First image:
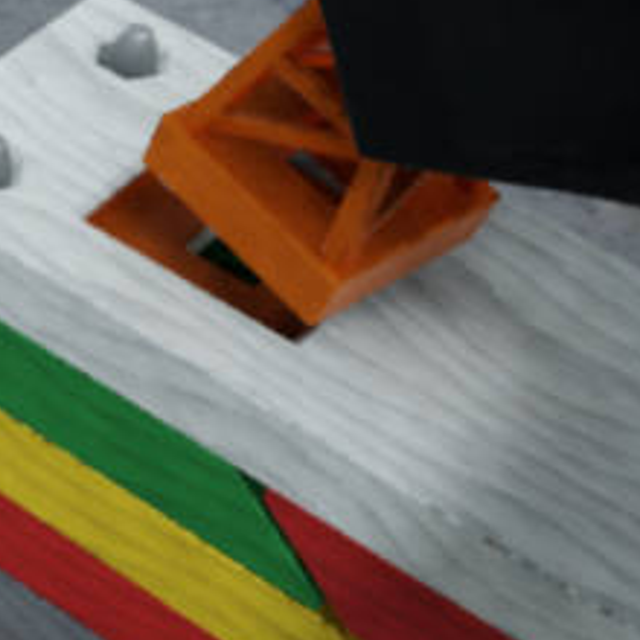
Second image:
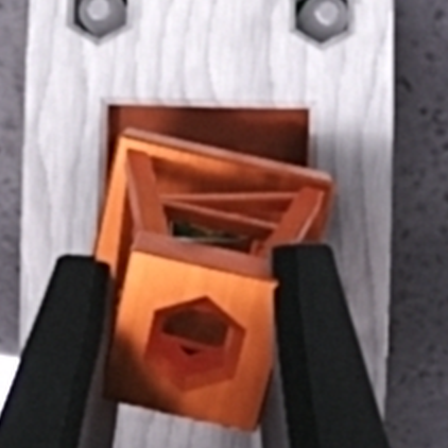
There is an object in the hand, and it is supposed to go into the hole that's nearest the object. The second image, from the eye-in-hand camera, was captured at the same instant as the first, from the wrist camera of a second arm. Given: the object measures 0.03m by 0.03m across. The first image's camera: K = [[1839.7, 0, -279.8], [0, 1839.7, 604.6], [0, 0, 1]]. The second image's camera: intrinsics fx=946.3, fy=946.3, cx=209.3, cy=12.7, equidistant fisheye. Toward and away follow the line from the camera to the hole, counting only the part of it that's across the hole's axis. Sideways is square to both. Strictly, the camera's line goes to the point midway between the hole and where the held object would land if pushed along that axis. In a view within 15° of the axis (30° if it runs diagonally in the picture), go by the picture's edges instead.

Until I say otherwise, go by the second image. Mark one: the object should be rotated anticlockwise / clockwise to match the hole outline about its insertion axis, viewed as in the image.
anticlockwise
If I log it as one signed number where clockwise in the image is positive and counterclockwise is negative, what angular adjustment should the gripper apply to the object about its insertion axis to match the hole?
-12°
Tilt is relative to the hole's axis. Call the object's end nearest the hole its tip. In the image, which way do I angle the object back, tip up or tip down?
Tip down
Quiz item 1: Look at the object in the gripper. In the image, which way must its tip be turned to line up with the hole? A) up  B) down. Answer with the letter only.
B
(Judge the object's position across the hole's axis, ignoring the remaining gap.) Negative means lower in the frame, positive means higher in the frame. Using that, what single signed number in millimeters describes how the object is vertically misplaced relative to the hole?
-5.7 mm
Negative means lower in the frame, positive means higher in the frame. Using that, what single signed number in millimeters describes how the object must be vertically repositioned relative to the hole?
+5.7 mm
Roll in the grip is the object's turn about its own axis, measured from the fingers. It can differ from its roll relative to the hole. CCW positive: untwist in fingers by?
+12°
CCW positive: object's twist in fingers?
-12°
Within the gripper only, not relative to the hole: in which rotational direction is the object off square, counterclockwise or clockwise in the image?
Clockwise
